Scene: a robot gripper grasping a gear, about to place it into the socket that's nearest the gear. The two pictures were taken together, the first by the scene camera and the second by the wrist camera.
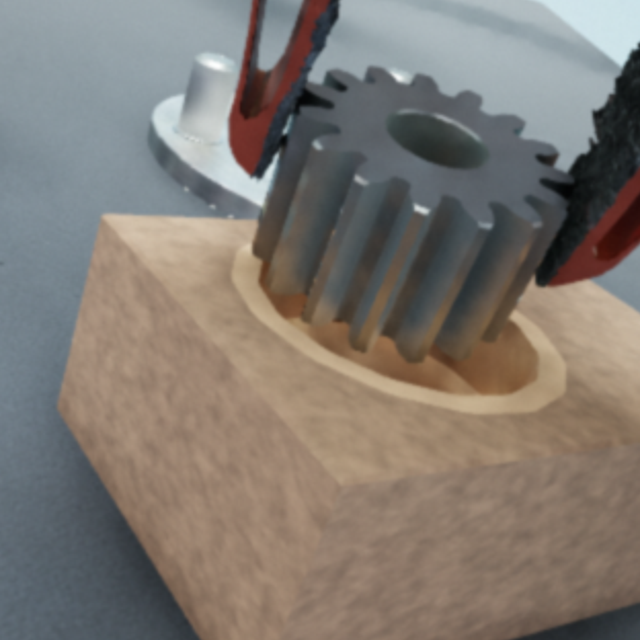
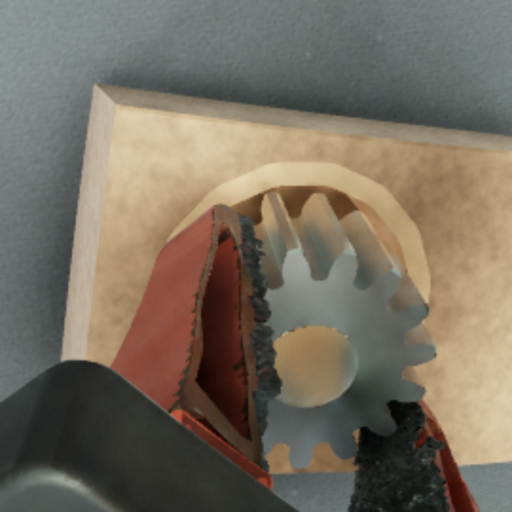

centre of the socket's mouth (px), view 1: (398, 312)
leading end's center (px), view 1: (378, 273)
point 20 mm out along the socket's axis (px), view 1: (443, 200)
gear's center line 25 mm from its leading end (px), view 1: (436, 140)
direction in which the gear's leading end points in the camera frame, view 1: [-0.24, 0.74, 0.63]
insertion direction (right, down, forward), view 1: [-0.27, 0.85, 0.45]
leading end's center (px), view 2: (285, 296)
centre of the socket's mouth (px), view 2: (295, 305)
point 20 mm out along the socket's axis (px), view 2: (332, 340)
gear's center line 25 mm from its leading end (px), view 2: (309, 366)
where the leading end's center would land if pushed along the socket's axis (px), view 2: (277, 287)
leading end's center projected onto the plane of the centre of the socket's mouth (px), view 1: (367, 302)
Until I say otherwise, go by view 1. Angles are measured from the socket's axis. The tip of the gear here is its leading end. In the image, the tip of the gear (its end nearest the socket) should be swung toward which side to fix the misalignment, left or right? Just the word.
right
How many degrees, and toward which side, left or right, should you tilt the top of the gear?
2.4 degrees, left
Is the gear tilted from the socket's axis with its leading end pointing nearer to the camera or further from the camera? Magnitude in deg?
further, 12.2°
